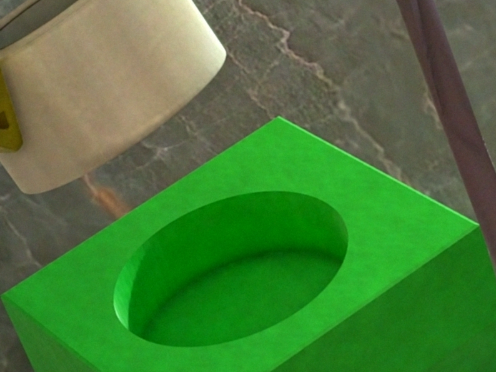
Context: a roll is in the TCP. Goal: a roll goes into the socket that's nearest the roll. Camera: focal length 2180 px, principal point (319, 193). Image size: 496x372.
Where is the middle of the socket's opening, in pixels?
(230, 265)
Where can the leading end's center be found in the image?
(123, 120)
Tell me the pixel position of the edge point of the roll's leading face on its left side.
(21, 189)
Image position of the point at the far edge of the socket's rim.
(205, 205)
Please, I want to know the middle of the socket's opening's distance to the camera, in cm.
59.8 cm
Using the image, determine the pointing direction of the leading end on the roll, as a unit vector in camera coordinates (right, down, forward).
[0.53, 0.80, 0.28]
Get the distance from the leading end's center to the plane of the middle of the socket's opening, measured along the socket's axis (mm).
45
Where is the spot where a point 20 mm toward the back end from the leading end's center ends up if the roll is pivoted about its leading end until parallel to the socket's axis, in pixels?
(98, 58)
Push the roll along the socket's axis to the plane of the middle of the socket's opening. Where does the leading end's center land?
(175, 250)
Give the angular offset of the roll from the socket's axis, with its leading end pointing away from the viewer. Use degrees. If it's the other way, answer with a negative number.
-17
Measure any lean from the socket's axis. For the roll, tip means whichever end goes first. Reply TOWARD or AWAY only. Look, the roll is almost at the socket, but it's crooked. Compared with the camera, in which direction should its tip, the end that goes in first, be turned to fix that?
AWAY
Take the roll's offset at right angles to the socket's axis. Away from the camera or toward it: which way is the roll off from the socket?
away
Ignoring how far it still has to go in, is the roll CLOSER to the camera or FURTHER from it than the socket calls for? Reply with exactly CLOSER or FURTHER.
FURTHER
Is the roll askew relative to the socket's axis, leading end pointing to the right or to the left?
Right
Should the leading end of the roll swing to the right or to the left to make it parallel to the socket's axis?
Left
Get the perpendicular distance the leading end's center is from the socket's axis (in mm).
21
